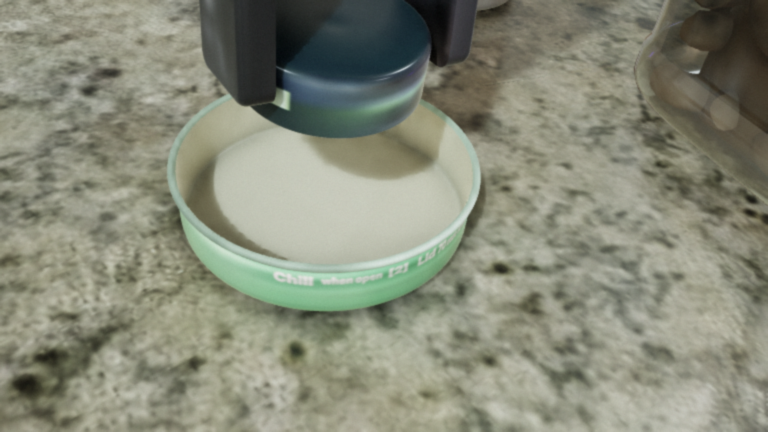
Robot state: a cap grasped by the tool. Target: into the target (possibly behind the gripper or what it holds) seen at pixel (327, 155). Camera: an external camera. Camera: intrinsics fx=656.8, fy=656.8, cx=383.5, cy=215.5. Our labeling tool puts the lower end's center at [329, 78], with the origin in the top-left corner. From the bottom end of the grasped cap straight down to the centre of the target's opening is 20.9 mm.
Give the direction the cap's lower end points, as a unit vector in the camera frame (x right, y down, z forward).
[-0.13, 0.67, 0.73]
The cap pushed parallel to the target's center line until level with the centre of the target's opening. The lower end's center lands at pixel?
[327, 155]
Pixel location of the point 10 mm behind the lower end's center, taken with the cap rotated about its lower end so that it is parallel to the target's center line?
[331, 35]
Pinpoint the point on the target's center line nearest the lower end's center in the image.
[329, 78]
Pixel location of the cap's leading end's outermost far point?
[331, 27]
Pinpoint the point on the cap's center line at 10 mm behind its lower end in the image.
[333, 37]
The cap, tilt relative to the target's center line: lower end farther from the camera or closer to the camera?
farther
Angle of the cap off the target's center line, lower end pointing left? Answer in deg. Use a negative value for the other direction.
3
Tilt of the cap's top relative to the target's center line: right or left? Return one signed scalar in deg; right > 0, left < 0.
3
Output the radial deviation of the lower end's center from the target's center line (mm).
0.1
